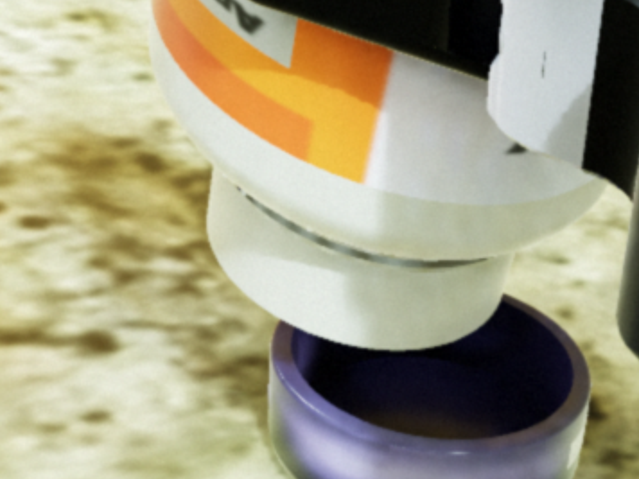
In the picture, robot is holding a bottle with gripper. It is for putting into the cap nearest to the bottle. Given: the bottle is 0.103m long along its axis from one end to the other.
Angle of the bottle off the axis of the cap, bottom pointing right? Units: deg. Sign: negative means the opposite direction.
-7

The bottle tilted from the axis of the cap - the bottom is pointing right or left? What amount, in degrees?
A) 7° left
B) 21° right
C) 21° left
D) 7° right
A

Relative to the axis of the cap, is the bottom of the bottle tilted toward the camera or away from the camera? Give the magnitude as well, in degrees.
9° away

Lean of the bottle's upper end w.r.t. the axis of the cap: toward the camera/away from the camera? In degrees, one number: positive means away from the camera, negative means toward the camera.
-9
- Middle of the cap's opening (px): [435, 356]
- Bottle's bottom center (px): [361, 247]
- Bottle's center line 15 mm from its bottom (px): [383, 146]
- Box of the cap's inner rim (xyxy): [290, 281, 572, 439]
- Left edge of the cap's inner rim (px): [289, 338]
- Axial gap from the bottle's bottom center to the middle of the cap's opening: 13.9 mm
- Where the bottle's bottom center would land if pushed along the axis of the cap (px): [355, 344]
